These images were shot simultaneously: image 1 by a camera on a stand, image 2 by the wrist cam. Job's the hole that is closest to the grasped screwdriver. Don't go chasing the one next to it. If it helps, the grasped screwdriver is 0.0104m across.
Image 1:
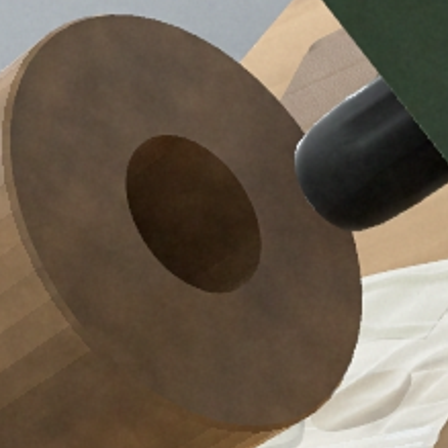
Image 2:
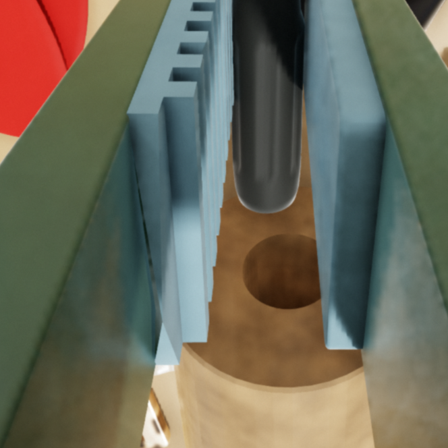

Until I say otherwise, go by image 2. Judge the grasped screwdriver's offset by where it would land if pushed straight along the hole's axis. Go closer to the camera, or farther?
Closer.
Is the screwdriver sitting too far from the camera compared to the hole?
Yes
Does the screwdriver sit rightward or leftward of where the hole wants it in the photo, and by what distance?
Leftward, 3.2 mm
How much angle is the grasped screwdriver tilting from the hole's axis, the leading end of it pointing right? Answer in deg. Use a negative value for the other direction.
-1
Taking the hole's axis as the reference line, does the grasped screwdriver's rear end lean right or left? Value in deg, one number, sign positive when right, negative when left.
1
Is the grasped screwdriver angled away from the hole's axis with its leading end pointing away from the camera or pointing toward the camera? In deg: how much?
Away, 1 degree
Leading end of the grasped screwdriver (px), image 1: (329, 187)
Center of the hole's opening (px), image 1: (194, 213)
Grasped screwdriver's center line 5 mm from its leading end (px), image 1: (368, 159)
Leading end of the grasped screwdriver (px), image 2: (267, 196)
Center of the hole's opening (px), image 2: (288, 268)
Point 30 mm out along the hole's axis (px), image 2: (286, 112)
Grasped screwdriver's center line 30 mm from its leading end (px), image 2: (266, 29)
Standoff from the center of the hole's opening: 10.6 mm
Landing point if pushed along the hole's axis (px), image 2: (268, 245)
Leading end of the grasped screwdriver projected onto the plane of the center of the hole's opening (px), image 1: (247, 241)
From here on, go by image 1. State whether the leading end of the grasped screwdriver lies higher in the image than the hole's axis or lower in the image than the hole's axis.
Lower
